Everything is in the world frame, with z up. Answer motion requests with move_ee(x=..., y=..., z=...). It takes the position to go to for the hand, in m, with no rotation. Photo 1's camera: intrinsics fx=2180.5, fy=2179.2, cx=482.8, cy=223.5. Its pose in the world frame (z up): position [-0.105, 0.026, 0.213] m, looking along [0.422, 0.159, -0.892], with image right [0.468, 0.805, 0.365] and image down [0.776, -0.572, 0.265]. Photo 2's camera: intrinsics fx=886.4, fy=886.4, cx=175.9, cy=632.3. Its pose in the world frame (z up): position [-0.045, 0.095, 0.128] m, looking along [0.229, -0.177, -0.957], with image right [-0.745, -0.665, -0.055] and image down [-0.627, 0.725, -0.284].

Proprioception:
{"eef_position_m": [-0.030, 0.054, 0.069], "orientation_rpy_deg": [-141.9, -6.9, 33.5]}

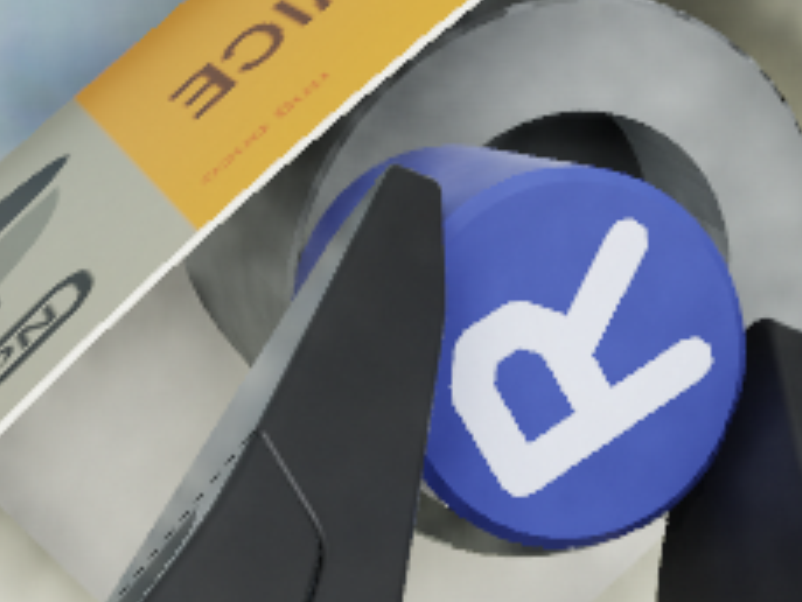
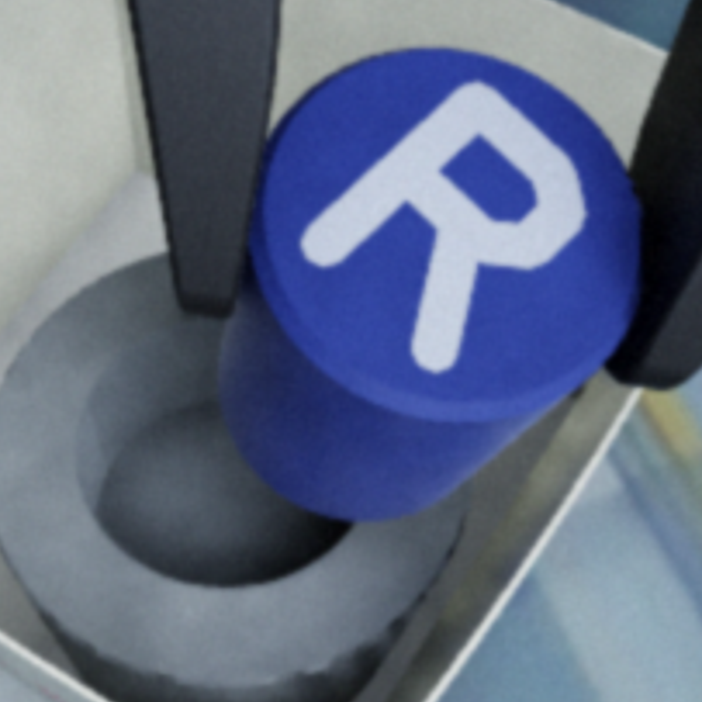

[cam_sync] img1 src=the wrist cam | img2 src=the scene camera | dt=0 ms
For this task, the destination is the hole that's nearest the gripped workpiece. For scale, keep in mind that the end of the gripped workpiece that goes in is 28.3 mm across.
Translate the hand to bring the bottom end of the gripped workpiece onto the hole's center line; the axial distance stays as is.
move_ee(x=-0.022, y=0.065, z=0.069)
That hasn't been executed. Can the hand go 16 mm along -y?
move_ee(x=-0.030, y=0.038, z=0.069)
